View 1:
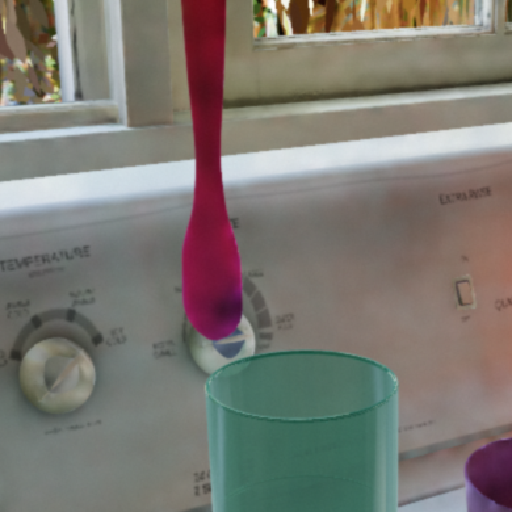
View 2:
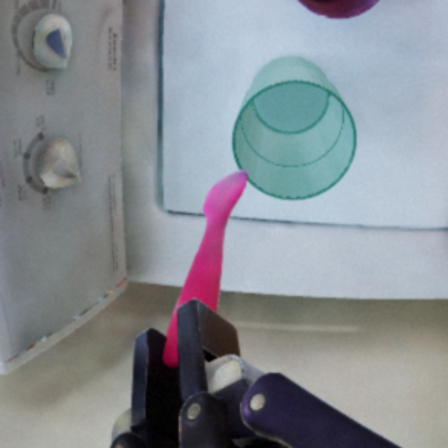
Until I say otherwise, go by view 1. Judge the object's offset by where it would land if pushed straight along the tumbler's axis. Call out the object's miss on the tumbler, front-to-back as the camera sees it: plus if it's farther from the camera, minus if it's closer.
+25 mm
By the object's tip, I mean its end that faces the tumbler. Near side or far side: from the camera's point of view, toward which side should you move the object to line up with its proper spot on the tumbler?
Near side
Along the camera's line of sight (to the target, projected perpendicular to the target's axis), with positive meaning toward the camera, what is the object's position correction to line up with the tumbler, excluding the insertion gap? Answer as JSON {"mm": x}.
{"mm": 25}
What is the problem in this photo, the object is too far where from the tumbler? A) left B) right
A
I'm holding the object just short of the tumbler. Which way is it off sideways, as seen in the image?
Left.
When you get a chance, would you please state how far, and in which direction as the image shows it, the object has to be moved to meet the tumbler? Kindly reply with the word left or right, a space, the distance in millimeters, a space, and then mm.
right 35 mm
